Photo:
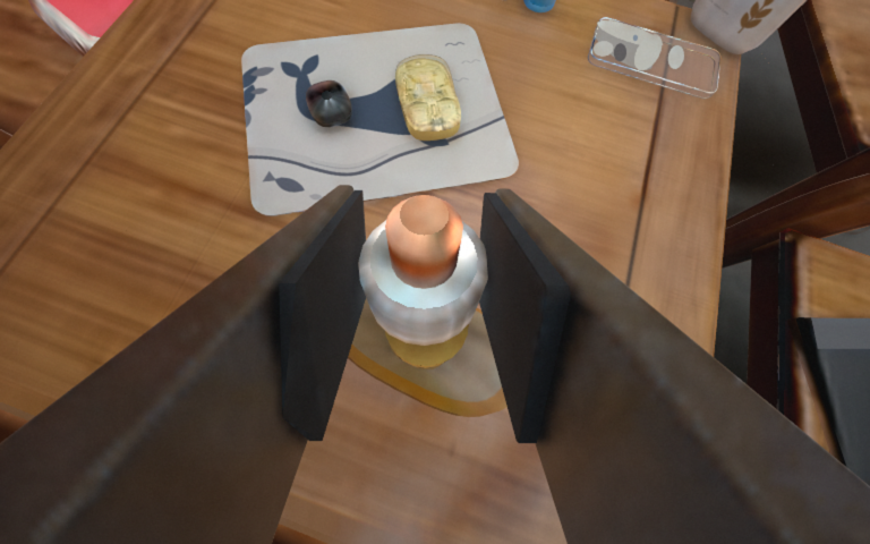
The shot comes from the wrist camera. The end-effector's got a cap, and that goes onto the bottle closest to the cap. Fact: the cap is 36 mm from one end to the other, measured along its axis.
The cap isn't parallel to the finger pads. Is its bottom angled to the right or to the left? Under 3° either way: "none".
none
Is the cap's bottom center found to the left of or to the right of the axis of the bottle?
Left
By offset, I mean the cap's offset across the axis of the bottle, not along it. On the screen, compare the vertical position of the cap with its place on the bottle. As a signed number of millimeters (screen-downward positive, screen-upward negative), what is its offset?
-8 mm
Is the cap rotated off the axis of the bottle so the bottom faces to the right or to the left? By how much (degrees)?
Right, 1°
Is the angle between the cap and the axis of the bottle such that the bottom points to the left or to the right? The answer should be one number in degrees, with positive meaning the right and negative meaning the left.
1
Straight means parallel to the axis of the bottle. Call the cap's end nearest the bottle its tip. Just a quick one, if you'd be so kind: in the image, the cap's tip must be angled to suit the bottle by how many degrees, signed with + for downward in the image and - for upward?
-9°
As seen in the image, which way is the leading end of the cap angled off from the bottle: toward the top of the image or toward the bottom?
bottom
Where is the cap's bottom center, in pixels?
[423, 291]
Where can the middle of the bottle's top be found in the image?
[426, 322]
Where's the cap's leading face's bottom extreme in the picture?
[423, 345]
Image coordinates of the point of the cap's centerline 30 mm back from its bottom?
[424, 232]
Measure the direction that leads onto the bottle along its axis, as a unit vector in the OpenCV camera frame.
[-0.05, 0.30, 0.95]
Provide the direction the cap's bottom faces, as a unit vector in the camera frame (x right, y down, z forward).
[-0.03, 0.45, 0.89]
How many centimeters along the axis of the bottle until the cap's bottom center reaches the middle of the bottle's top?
Hard to tell when looking along the axis: about 0 to 1.1 cm. A look from the side would help.
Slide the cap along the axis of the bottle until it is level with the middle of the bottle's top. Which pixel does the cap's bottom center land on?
[423, 296]
